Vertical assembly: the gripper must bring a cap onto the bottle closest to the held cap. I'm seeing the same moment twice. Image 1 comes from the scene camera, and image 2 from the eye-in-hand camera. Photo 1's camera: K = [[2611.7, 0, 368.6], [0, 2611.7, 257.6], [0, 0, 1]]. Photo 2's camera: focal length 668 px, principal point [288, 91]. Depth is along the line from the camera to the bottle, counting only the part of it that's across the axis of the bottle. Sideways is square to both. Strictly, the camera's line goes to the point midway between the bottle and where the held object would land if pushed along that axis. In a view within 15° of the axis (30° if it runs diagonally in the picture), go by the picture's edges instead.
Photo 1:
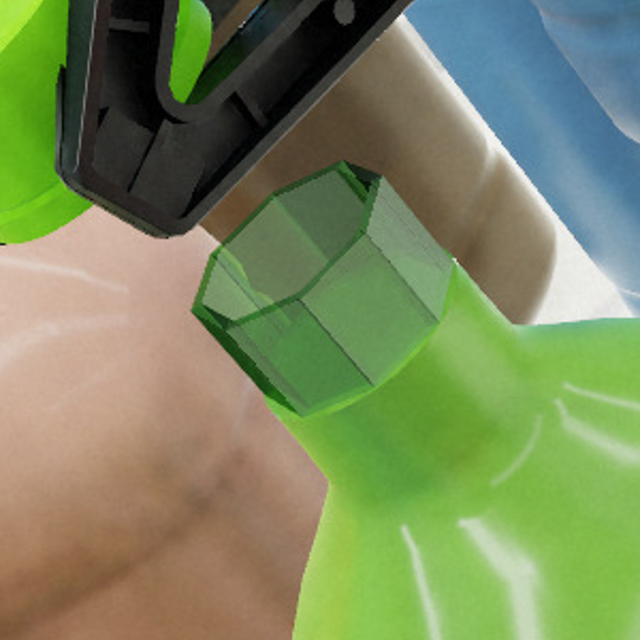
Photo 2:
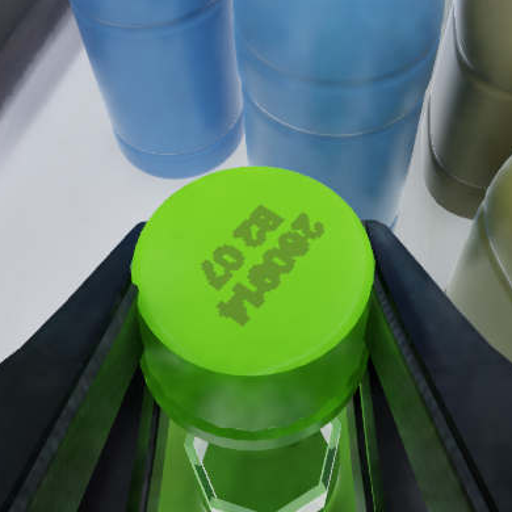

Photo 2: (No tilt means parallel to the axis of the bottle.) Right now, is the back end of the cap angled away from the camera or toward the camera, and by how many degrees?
Away from the camera, 6 degrees

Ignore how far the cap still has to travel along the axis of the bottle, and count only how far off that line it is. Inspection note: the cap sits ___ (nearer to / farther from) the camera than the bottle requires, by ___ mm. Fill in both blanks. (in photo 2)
Farther from, 7.5 mm

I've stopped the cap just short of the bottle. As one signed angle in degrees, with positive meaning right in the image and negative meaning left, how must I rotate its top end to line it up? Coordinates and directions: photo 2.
-3°

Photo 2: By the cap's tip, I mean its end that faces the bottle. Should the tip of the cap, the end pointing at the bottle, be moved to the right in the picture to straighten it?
Yes

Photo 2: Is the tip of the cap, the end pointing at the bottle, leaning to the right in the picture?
No
